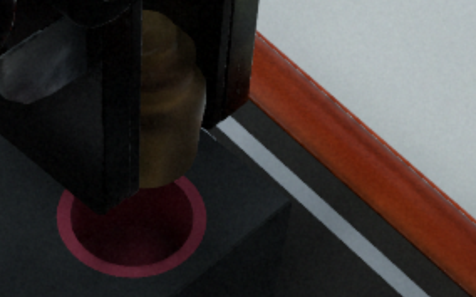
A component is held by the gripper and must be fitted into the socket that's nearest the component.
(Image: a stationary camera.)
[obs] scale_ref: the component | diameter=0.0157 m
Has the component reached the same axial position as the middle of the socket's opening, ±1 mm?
No
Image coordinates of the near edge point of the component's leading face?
(142, 191)
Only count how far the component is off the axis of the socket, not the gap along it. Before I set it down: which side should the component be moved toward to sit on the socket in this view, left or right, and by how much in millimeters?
Left, 1 millimeter
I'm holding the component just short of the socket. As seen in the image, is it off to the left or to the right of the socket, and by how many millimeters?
To the right, 1 mm
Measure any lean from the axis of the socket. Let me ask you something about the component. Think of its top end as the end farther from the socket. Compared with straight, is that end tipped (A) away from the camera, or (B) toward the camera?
B
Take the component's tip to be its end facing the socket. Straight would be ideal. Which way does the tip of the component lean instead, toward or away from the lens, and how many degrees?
Away from the lens, 2°
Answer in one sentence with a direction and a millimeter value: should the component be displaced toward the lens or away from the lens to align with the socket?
It should be displaced 3 mm toward the lens.
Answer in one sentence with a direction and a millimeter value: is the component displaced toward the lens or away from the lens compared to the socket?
It is displaced 3 mm away from the lens.
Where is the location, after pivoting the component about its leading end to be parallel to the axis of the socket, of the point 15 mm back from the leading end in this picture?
(147, 73)
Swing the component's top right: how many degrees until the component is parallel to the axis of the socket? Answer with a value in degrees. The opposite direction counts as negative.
1
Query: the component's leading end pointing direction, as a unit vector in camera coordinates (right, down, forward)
[-0.14, 0.56, 0.82]
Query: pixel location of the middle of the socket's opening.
(132, 216)
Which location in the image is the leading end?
(143, 147)
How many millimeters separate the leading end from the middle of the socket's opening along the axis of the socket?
12 mm
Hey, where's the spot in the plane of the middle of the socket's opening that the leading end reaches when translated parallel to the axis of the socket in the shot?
(141, 198)
